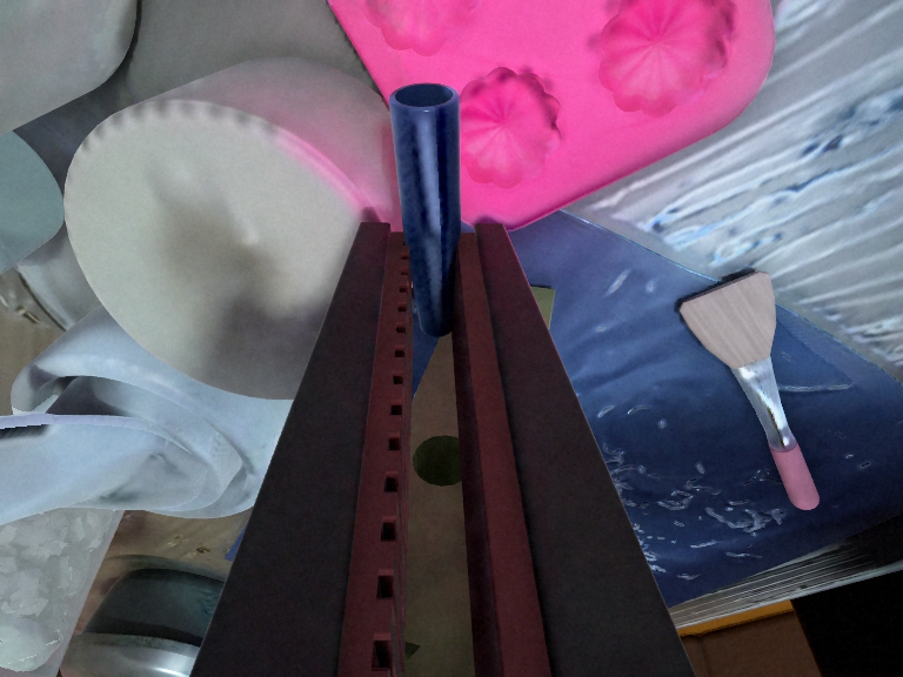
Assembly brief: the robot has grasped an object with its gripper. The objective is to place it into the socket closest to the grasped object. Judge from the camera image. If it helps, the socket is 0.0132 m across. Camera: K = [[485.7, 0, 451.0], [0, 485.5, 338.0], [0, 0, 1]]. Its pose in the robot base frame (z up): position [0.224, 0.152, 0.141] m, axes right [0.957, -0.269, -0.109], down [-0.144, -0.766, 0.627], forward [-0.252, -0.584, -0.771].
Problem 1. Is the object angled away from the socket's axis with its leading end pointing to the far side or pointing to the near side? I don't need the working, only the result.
far side

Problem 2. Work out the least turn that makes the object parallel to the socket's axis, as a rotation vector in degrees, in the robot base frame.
[-8, 2, 0]

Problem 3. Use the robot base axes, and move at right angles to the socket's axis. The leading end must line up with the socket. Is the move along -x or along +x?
+x

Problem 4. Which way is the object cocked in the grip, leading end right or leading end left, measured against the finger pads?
right

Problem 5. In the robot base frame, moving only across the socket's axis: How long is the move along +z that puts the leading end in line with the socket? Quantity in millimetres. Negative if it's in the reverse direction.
4.3

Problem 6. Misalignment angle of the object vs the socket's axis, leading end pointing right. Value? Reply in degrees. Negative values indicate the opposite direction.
1

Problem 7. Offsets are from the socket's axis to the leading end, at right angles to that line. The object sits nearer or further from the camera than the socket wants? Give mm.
Further, 4.4 mm.

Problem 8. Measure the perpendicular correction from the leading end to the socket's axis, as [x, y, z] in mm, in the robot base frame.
[1.1, -0.3, 4.3]

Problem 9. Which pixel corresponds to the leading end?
[437, 328]

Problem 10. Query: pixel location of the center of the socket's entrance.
[443, 459]

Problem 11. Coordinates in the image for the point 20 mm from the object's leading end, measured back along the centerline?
[432, 235]

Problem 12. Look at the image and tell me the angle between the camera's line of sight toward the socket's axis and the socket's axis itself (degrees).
37

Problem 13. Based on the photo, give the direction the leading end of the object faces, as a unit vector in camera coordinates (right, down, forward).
[0.02, 0.68, 0.73]

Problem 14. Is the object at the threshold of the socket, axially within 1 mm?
no

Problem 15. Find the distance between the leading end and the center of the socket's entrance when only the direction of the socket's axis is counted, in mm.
32.4

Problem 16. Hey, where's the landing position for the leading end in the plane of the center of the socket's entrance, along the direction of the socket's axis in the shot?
[441, 443]

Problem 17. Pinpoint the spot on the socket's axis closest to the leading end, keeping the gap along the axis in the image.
[440, 343]
